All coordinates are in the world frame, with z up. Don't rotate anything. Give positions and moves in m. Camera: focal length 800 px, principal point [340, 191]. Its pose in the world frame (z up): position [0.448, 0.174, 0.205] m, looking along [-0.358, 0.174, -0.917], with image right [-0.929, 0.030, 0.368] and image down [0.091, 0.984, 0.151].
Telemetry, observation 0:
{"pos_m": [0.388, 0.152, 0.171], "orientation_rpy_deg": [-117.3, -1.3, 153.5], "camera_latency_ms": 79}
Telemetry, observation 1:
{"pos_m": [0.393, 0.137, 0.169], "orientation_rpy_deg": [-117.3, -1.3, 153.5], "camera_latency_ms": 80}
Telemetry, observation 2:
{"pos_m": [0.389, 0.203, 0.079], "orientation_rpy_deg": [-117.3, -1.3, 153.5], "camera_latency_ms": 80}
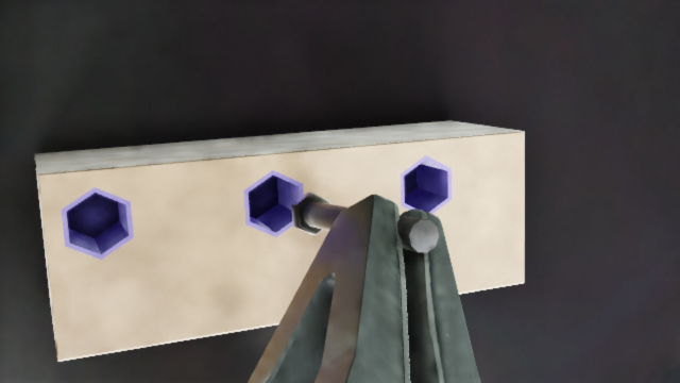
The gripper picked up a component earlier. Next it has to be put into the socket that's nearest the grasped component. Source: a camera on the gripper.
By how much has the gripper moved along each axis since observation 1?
[-0.004, 0.066, -0.090]

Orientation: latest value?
[-117.3, -1.3, 153.5]

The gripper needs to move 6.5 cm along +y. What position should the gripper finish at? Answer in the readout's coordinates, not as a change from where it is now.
[0.389, 0.268, 0.079]
